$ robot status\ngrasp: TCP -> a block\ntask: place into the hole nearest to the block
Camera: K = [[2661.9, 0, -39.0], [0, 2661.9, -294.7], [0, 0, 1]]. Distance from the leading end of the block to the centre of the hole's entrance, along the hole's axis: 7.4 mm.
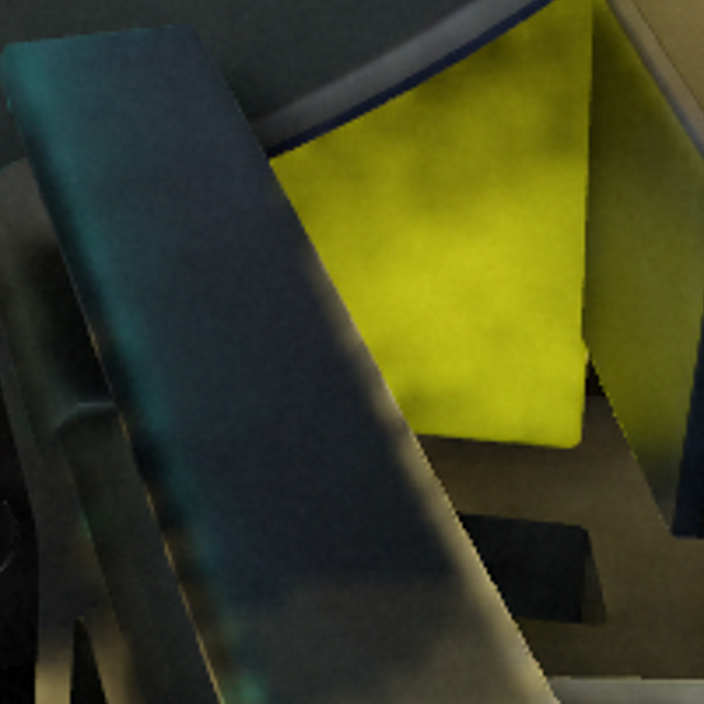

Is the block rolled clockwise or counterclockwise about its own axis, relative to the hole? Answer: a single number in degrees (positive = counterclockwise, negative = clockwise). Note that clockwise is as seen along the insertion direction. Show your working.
Across its leading end, its midline runs from (140, 374) to (572, 417)
Matched to the hole, that would run from (140, 374) to (572, 418)
So it's rolled about 0°
Answer: 0

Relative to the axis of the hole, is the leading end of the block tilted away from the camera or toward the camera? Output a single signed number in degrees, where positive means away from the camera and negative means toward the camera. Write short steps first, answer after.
If it were straight, the block would be seen about 71° from end-on
It's seen about 70° from end-on
Its rear end leans 71 - 70 = 1° toward the camera, so its leading end points away from the camera
Answer: 1

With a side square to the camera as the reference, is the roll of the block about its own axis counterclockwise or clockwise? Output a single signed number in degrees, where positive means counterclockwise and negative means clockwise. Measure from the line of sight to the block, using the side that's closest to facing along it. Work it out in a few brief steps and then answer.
Across its leading end, its midline runs from (140, 374) to (572, 417)
Square to the camera, that would run from (140, 373) to (573, 419)
So it's rolled about 1° counterclockwise
Answer: 1

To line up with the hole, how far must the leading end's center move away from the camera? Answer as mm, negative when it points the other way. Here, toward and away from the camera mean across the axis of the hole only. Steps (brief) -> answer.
Leading end at (354, 396), hole at (347, 547)
Gap along the axis ≈ 7.4 mm
Pushed straight in, it lands at (346, 510)
Its miss has a component of 36.5 px away from the camera
Scale that way ≈ 6.08 px/mm
Offset = 36.5 / 6.08 = 6.0 mm
Answer: -6.0

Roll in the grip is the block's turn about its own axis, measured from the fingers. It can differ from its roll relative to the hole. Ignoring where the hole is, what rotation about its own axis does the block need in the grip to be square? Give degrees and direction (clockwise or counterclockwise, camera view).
10° counterclockwise

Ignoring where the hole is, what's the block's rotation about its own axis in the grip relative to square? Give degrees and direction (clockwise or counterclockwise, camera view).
10° clockwise
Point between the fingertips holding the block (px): (343, 42)
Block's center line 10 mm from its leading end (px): (364, 241)
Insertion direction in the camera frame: [-0.05, 1.00, 0.08]
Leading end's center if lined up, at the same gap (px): (355, 428)
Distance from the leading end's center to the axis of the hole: 6.0 mm
